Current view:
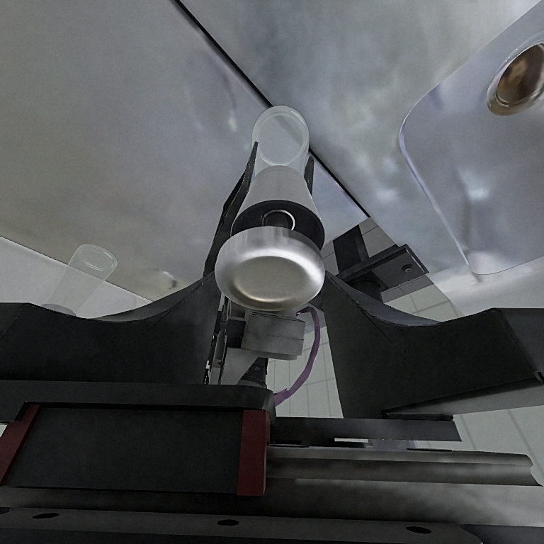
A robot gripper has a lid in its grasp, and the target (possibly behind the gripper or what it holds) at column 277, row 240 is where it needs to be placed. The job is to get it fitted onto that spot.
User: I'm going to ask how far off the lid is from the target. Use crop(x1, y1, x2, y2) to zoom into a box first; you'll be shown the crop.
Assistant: crop(160, 130, 340, 310)
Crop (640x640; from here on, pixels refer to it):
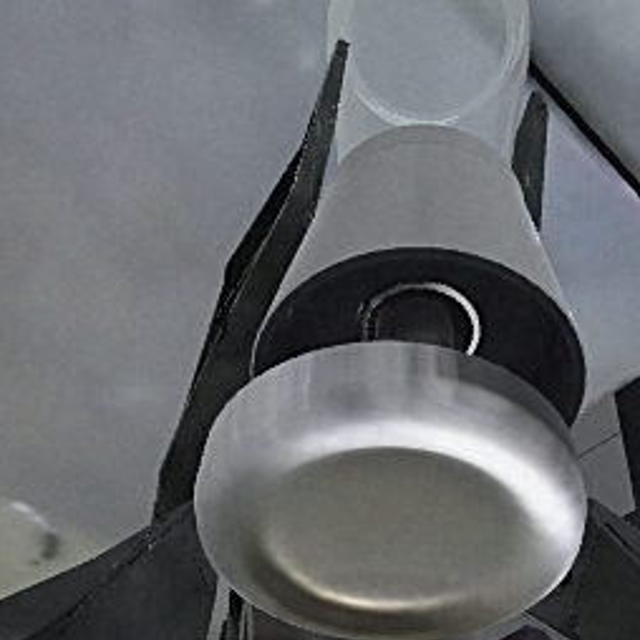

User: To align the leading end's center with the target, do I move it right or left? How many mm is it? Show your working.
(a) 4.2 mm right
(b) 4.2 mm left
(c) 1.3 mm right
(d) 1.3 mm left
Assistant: Leading end at [391, 489], target at [418, 392]
Gap along the axis ≈ 20.1 mm
Pushed straight on, it lands at [395, 410]
Its miss has a component of 22.3 px left
Scale that way ≈ 5.33 px/mm
Offset = 22.3 / 5.33 = 4.2 mm
Answer: a

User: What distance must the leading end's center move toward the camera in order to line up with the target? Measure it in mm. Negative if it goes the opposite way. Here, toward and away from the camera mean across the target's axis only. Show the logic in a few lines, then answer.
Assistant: Leading end at [391, 489], target at [418, 392]
Gap along the axis ≈ 20.1 mm
Pushed straight on, it lands at [395, 410]
Its miss has a component of 18.5 px away from the camera
Scale that way ≈ 3.97 px/mm
Offset = 18.5 / 3.97 = 4.7 mm
Answer: 4.7

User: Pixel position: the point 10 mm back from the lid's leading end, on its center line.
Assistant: [389, 534]

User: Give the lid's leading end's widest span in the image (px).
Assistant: 376 px

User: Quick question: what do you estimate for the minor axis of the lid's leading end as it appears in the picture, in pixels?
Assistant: 253 px

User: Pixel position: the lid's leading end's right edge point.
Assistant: [576, 494]

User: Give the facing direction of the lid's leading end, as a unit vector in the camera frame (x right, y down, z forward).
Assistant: [0.02, -0.76, 0.65]
